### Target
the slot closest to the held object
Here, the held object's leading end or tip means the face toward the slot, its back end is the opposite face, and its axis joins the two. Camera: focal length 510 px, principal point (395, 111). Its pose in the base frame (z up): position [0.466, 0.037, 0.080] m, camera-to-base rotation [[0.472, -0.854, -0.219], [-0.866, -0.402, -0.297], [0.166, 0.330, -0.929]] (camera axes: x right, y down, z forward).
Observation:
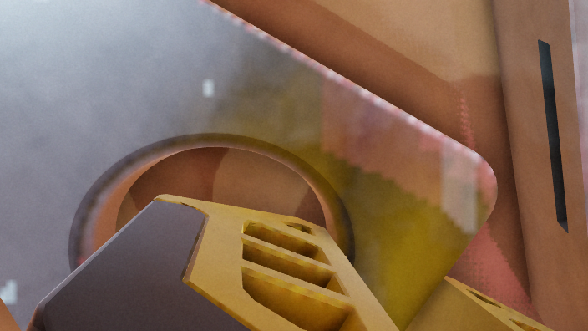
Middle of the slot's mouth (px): (554, 141)
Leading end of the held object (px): (495, 181)
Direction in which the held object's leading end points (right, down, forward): [0.97, -0.25, 0.08]
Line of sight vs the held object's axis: 77°

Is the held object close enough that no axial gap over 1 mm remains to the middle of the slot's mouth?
No
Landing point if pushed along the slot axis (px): (558, 164)

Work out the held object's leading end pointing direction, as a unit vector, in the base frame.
[0.65, -0.76, 0.00]

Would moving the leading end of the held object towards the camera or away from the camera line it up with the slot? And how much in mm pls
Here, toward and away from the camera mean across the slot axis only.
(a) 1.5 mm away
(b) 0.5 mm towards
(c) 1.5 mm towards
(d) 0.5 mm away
c

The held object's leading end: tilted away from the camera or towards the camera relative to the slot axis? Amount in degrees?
0°

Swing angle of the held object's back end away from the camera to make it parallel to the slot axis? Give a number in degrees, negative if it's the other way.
0
